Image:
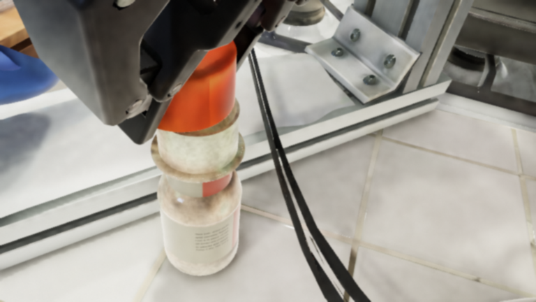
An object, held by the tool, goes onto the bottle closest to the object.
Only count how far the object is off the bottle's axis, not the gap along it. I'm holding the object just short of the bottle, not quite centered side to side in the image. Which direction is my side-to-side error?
Leftward.

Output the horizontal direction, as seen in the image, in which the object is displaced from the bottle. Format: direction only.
left

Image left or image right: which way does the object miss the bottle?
Image left

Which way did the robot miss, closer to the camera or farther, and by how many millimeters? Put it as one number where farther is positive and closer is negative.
-5 mm

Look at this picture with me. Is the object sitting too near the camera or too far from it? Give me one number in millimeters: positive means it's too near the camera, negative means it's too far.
+5 mm
